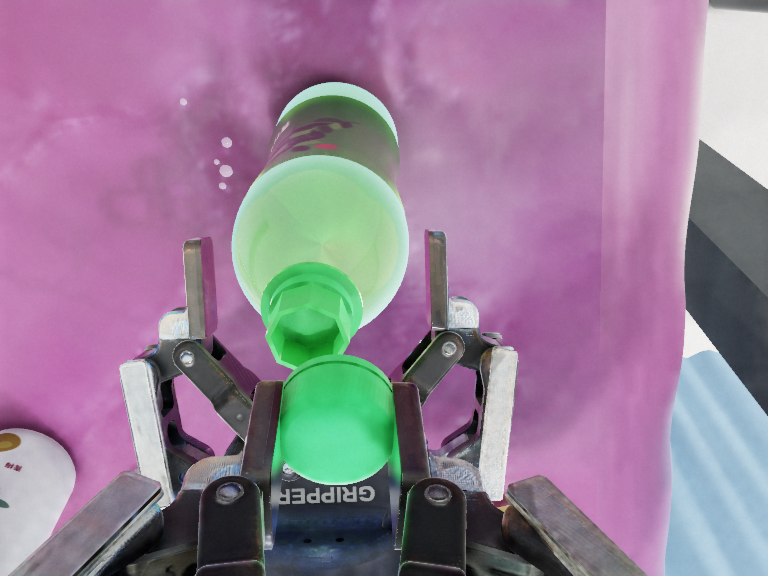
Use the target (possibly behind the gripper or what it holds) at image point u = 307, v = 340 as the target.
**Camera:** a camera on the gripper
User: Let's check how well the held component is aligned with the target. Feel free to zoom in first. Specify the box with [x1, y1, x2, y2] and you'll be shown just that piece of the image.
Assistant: [190, 250, 490, 550]
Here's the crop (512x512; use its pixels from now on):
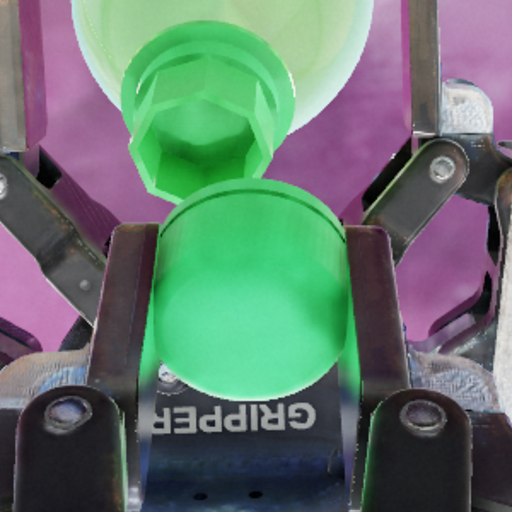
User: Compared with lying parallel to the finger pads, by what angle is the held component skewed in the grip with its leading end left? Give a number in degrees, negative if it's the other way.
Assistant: -1
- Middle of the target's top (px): [200, 153]
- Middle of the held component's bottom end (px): [252, 258]
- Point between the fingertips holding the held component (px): [250, 272]
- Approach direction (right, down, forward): [-0.01, -0.47, 0.88]
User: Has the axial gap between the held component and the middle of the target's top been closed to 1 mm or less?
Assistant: No
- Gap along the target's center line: 28.7 mm
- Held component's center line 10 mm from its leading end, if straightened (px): [250, 300]
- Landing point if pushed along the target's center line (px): [259, 157]
